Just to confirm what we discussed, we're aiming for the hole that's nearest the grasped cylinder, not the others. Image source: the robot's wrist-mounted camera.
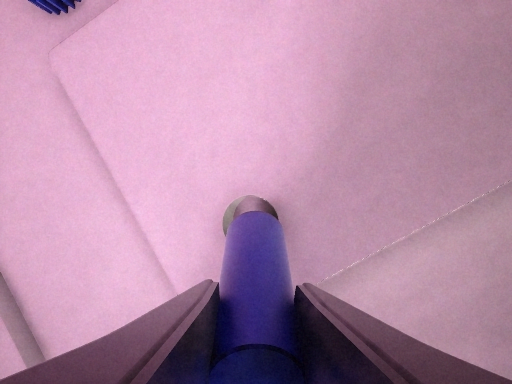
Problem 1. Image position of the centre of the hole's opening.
[250, 224]
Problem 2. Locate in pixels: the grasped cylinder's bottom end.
[255, 236]
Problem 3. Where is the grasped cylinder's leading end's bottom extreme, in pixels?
[255, 261]
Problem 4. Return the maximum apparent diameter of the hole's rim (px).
57 px
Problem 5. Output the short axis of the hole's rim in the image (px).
55 px
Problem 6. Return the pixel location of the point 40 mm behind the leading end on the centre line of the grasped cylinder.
[256, 343]
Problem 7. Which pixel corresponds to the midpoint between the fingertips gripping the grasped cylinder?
[253, 298]
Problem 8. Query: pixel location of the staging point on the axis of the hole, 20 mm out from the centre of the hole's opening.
[235, 232]
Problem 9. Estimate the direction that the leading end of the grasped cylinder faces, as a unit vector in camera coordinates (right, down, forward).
[-0.01, -0.36, 0.93]
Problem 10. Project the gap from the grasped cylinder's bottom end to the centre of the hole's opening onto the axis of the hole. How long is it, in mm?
Can't tell exactly when looking along the axis: roughly 0 to 11 mm. A look from the side would help.
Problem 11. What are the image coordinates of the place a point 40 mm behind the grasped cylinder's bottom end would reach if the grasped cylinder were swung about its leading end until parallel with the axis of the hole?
[215, 267]
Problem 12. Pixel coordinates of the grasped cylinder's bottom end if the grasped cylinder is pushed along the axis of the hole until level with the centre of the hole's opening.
[259, 232]
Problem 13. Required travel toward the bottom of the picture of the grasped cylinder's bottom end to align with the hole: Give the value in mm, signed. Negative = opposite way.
-2
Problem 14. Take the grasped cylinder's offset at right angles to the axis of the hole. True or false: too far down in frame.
True
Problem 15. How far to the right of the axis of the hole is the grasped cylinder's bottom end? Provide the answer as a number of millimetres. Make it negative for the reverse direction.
3
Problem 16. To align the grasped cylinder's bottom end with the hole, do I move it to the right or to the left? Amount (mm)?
Left, 3 mm
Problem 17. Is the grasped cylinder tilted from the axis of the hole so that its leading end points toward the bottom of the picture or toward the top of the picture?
Up
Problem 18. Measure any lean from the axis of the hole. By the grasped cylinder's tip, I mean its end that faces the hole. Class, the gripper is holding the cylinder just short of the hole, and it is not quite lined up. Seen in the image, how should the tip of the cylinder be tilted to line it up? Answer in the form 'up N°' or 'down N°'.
down 20°
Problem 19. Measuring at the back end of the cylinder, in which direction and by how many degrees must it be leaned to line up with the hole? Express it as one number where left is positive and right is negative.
+10°
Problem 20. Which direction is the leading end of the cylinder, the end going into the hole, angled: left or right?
left
